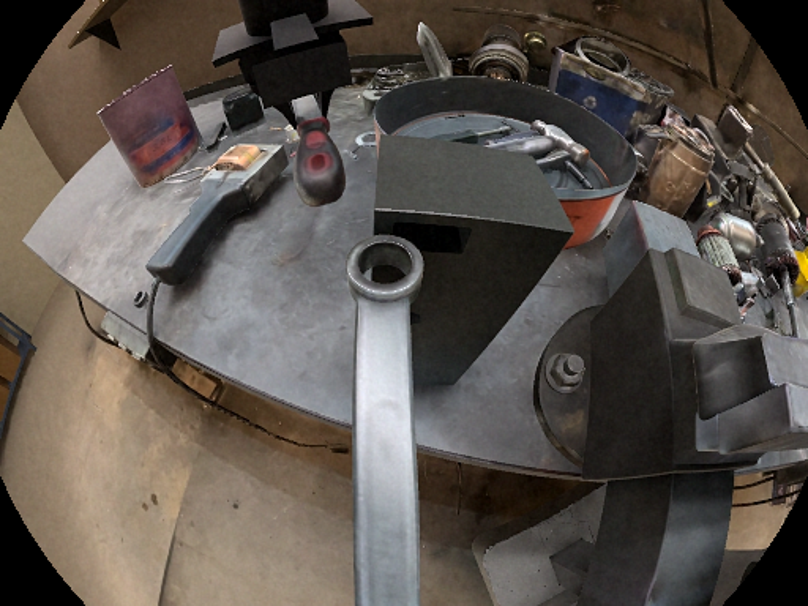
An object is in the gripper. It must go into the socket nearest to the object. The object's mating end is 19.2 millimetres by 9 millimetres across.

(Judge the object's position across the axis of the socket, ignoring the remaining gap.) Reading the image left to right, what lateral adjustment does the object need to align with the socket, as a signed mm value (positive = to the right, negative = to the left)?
+12.5 mm
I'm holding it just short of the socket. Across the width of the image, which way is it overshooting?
To the left.
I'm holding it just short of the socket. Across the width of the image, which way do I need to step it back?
To the right.
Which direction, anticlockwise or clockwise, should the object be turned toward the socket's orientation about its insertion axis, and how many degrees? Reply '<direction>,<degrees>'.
clockwise,3
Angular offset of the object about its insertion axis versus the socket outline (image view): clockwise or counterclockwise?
counterclockwise
